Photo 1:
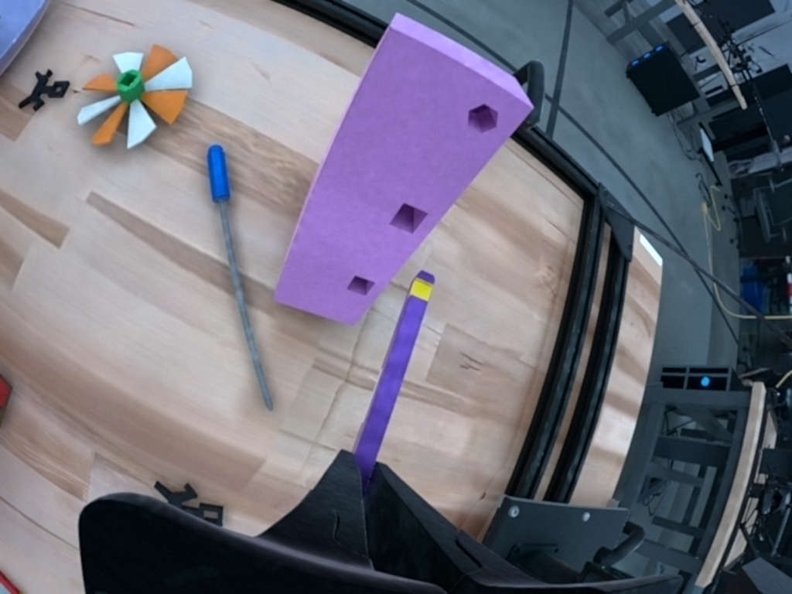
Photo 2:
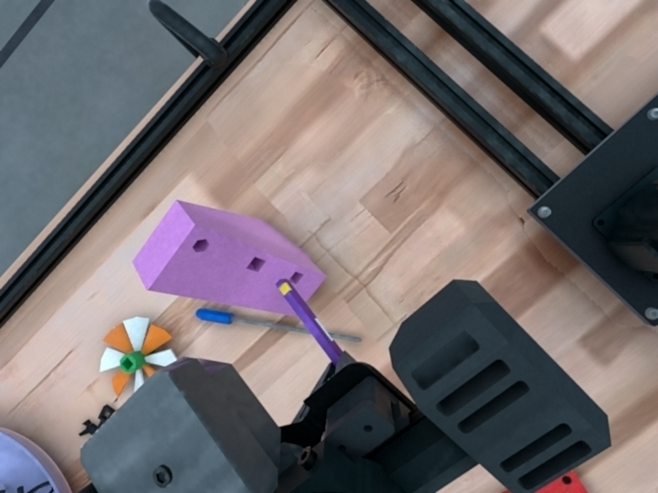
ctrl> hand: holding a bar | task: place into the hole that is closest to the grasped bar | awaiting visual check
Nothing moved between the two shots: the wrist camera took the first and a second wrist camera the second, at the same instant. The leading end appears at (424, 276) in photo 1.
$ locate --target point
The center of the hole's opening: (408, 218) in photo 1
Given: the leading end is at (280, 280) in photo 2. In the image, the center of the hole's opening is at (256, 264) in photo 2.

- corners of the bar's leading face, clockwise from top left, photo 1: (420, 267), (436, 274), (428, 284), (413, 277)
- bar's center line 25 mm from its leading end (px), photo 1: (401, 345)
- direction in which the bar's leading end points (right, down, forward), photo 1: [0.31, -0.85, 0.43]
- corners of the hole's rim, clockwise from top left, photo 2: (254, 256), (266, 260), (257, 272), (245, 268)
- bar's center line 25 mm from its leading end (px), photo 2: (303, 311)
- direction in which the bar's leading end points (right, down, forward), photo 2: [-0.61, -0.73, 0.31]
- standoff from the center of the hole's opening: 0.027 m
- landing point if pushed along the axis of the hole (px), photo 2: (259, 256)
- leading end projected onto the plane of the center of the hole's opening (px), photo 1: (425, 221)
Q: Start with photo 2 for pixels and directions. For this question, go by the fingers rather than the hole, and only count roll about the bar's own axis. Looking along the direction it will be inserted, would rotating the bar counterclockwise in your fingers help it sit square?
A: No
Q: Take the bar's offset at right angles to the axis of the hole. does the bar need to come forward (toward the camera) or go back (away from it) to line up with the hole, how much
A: back, 4 mm
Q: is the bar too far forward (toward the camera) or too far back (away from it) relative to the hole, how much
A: too far forward, 4 mm
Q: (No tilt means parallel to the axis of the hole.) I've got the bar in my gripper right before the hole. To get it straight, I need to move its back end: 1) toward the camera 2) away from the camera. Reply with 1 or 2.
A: 1
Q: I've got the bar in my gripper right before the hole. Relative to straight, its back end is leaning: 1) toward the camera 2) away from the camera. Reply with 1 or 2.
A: 2
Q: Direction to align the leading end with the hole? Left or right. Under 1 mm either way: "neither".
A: left
